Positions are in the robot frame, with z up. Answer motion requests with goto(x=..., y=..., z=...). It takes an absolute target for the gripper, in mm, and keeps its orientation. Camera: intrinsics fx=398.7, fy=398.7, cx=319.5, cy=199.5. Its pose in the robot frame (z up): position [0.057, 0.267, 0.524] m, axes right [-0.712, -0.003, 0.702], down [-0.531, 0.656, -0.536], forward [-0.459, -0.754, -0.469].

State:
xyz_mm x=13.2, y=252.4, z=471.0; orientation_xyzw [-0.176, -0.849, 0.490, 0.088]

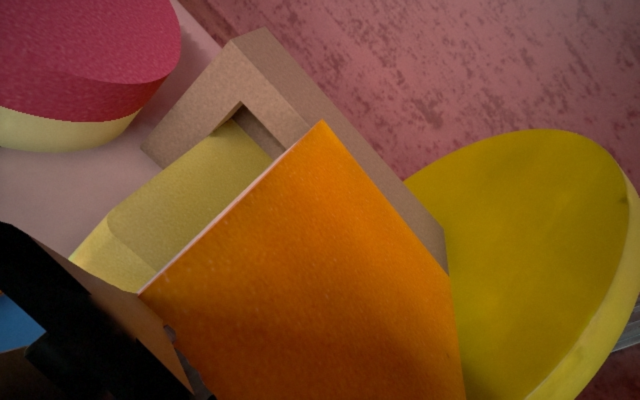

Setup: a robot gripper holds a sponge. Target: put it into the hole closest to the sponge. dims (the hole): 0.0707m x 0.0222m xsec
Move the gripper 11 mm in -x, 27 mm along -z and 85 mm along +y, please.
goto(x=2.2, y=337.4, z=444.0)
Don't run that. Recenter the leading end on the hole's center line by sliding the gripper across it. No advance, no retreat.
goto(x=34.7, y=246.4, z=446.9)
